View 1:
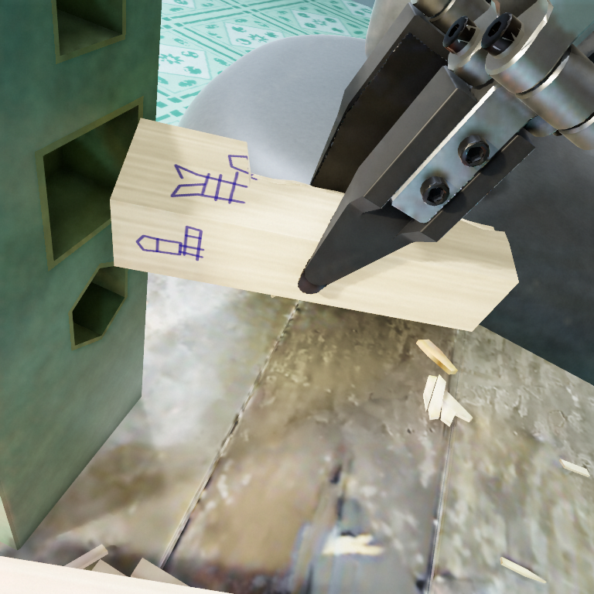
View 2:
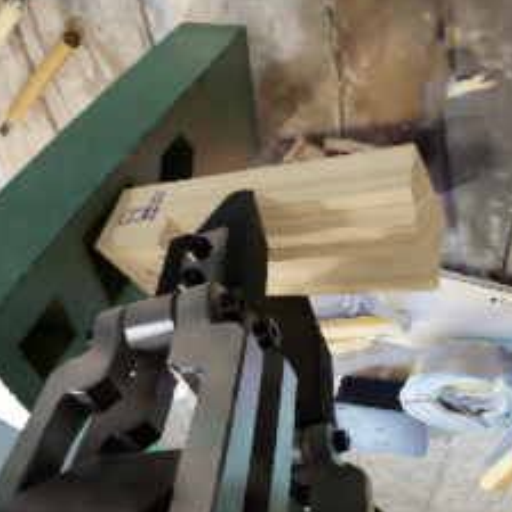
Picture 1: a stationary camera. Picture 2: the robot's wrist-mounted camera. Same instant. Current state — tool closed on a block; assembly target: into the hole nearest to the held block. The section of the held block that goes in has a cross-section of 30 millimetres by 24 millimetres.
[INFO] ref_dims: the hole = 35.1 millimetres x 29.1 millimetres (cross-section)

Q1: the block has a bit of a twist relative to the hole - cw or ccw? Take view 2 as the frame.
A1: ccw
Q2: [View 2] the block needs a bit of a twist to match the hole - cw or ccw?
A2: cw
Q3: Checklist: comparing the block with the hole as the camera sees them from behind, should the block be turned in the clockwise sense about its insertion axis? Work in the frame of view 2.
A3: Yes
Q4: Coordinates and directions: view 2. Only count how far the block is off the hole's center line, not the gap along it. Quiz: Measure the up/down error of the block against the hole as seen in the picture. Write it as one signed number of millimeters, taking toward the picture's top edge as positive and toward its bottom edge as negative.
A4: +2 mm
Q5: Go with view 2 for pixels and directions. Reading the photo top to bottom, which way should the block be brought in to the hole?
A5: Toward the bottom
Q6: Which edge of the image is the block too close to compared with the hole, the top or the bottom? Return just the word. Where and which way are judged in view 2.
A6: top
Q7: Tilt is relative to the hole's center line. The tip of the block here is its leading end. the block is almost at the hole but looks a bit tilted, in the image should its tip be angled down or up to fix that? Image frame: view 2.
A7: its tip should be angled up.
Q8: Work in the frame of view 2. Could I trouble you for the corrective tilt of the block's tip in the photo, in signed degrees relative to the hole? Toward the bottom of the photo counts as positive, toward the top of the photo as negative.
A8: -13°
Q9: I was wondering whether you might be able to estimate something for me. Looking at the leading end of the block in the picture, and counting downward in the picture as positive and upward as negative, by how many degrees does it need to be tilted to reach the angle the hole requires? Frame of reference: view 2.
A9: -13°
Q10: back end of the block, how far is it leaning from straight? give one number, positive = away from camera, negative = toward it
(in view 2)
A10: -16°
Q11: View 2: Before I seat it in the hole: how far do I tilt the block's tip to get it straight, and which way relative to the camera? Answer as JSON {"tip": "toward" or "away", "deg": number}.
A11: {"tip": "toward", "deg": 16}
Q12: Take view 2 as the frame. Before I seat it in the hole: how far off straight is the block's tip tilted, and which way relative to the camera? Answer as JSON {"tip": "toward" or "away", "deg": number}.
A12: {"tip": "away", "deg": 16}
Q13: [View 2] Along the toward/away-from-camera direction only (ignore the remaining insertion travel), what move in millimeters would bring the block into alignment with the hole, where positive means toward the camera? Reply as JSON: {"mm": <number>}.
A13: {"mm": -1}
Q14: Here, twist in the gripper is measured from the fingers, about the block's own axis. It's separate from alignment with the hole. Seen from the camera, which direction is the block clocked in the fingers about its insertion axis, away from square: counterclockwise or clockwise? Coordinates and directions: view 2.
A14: counterclockwise
